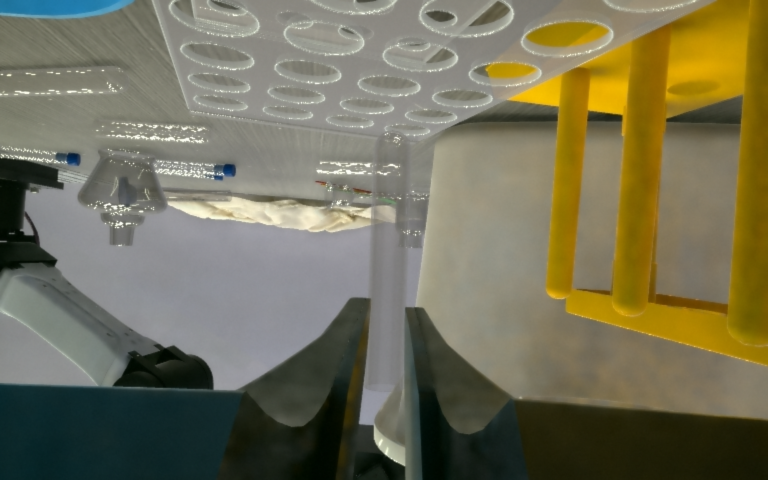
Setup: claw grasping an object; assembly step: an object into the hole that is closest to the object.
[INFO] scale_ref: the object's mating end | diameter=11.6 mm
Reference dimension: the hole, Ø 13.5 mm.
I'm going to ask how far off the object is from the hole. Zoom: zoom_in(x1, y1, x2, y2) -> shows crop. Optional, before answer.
zoom_in(310, 110, 480, 280)
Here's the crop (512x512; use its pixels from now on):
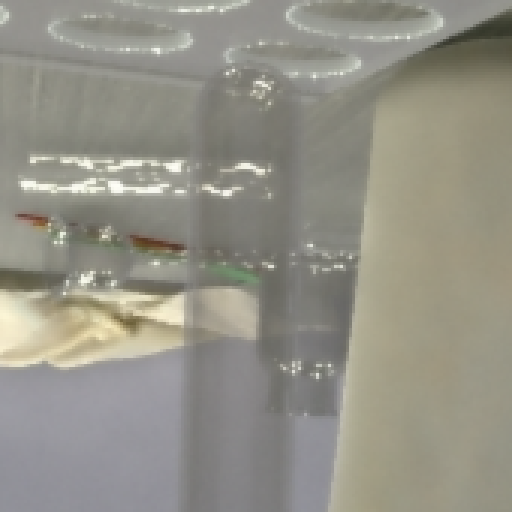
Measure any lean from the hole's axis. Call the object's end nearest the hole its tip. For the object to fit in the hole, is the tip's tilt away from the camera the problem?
Yes
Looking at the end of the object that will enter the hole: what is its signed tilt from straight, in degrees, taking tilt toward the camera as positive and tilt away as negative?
-5°
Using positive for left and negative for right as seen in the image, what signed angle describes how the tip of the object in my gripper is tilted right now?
2°
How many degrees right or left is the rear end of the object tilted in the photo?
2° right.
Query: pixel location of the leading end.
[251, 64]
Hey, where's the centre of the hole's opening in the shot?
[293, 61]
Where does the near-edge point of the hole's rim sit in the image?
[295, 45]
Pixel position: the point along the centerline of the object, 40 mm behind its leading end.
[236, 449]
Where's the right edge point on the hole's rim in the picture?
[358, 65]
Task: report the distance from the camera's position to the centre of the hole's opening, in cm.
15.7 cm
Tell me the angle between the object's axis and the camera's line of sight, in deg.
72°
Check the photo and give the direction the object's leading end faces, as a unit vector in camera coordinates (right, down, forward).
[0.04, -1.00, 0.09]
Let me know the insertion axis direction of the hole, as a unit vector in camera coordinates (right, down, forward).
[0.07, -1.00, 0.00]
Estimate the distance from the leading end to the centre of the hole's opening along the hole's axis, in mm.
1.0 mm
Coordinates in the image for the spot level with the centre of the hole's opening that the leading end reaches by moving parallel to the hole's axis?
[251, 54]
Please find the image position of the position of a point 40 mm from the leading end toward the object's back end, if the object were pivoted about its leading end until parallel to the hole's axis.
[224, 449]
